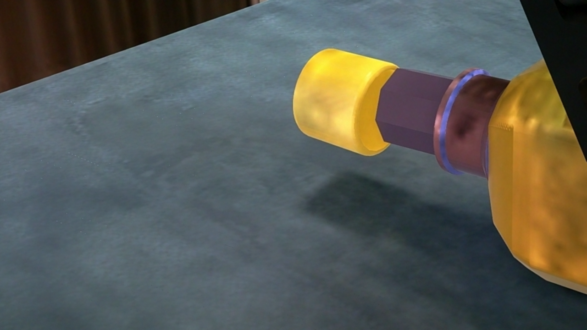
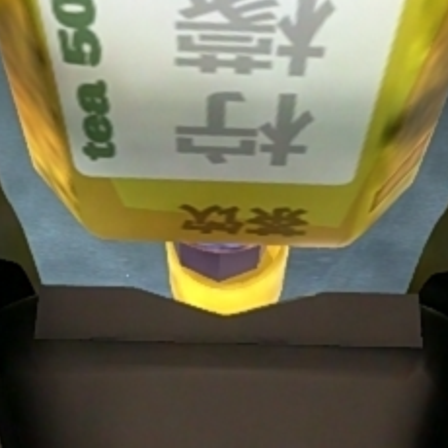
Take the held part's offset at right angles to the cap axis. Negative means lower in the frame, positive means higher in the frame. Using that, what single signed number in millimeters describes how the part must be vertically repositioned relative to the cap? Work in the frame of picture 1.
-2.9 mm

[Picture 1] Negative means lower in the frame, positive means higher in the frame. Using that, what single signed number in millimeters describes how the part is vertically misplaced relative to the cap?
+2.9 mm

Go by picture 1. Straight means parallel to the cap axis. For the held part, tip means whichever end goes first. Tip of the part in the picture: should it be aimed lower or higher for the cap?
higher

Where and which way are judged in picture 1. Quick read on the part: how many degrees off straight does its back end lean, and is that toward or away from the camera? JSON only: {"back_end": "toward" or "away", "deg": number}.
{"back_end": "toward", "deg": 2}

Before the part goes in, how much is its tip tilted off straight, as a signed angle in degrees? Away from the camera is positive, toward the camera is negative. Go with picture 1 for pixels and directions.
+2°

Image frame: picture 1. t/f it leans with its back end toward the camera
true
